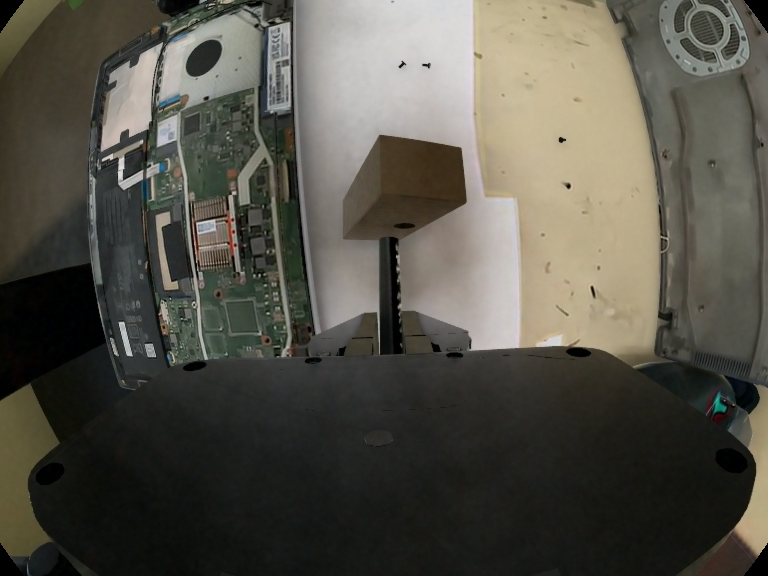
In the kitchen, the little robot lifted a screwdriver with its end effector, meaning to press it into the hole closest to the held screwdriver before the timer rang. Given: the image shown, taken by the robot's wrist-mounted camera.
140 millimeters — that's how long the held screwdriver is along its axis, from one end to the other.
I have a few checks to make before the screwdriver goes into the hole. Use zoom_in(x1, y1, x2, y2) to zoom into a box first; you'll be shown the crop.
zoom_in(320, 190, 460, 330)
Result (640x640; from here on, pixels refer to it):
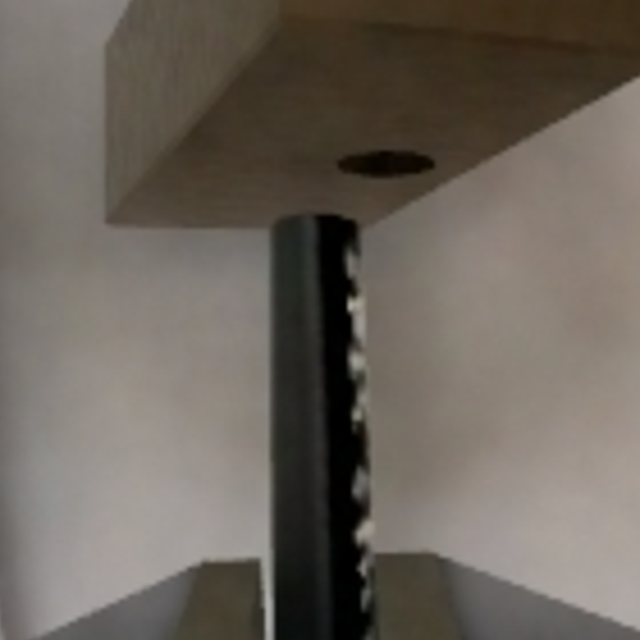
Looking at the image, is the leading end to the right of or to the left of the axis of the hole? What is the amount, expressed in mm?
7.5 mm left
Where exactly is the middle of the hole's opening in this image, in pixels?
(387, 164)
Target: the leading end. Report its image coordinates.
(315, 227)
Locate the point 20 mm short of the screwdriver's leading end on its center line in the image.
(321, 421)
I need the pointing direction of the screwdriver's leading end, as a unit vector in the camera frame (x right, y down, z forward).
[-0.03, -0.99, 0.13]
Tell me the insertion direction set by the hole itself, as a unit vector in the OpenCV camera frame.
[-0.02, -1.00, 0.04]
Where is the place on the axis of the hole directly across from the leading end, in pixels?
(389, 222)
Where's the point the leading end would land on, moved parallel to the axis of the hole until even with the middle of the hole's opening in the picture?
(313, 169)
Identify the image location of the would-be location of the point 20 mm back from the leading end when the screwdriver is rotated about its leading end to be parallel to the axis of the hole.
(320, 423)
